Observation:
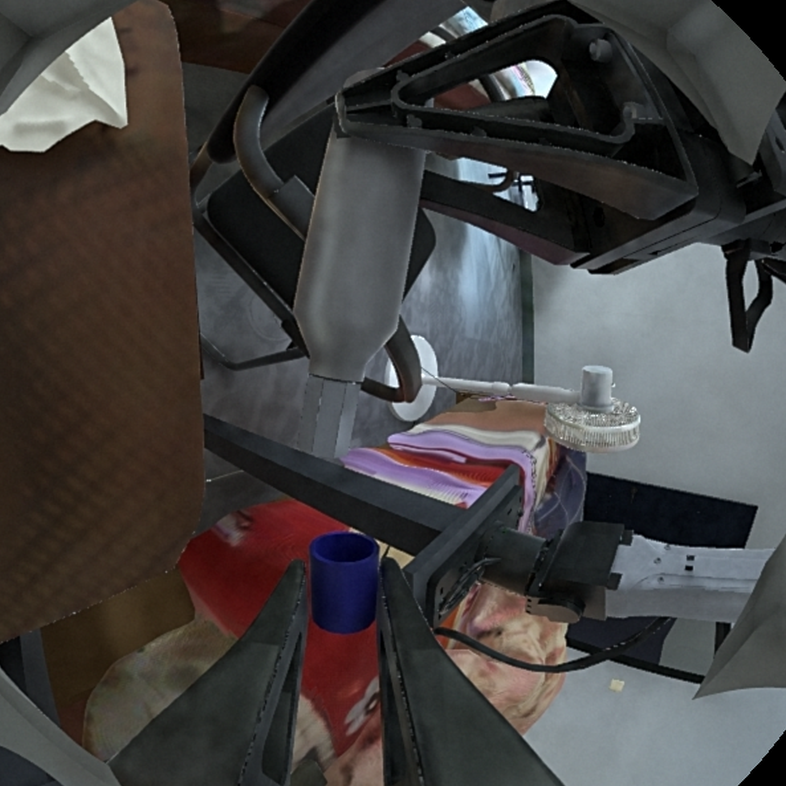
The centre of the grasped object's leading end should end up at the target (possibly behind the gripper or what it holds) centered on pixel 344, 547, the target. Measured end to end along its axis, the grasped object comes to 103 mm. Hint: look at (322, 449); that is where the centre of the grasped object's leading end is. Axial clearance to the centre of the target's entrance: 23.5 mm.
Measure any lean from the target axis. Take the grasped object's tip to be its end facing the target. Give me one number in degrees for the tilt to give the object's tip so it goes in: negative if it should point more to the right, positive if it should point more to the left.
-9°
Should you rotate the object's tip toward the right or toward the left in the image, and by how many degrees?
Toward the right, 9°
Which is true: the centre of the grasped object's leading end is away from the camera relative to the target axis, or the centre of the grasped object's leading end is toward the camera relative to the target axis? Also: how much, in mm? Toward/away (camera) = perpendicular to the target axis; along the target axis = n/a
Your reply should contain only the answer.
8.4 mm away
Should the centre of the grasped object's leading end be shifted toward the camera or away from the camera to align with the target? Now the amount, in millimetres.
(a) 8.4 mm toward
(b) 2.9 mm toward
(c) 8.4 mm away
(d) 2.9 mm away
a
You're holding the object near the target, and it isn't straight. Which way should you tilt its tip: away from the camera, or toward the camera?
toward
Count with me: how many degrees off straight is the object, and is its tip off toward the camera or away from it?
3 degrees, away from the camera.
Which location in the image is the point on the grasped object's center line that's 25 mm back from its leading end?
(338, 351)
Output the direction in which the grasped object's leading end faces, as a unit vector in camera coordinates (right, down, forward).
[-0.18, 0.97, 0.16]
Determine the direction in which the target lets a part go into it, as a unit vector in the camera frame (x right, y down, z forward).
[-0.02, 0.99, 0.12]
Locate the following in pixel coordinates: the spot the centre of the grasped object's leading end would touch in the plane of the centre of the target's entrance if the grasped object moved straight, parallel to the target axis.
(322, 532)
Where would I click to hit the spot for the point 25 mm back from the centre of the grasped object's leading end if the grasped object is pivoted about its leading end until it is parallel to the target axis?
(323, 349)
